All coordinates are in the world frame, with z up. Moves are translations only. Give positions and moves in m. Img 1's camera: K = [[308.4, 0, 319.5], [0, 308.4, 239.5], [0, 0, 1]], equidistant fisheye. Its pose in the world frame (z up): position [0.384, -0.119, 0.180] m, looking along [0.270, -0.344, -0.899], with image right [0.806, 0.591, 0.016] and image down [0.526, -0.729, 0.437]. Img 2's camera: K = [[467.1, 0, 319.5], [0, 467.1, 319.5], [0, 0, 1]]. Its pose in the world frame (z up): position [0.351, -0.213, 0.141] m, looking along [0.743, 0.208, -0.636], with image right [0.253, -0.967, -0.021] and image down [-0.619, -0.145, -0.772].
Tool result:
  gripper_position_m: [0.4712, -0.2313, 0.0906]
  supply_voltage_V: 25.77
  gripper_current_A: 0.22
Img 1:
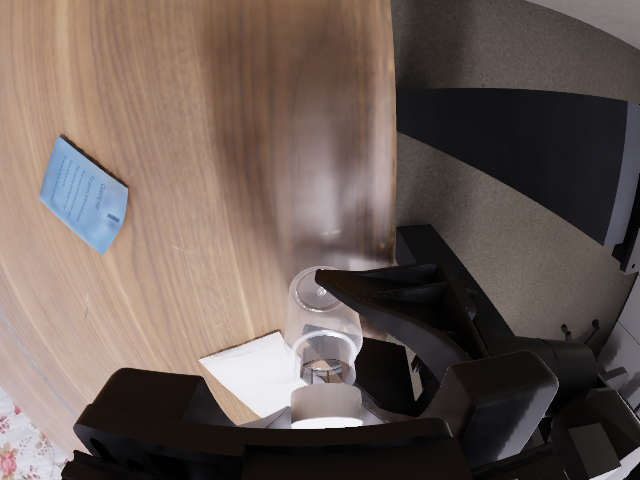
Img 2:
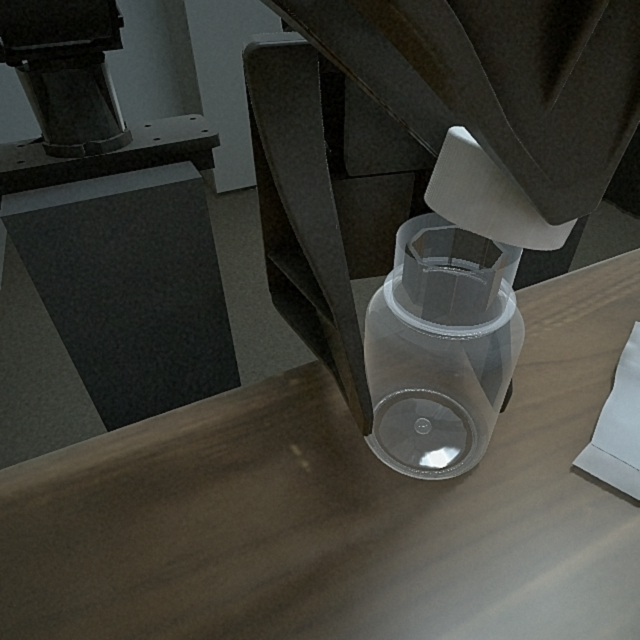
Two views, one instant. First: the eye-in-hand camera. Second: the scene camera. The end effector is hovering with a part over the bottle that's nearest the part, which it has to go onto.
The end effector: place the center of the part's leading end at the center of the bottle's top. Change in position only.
[-0.0064, 0.0078, -0.0064]
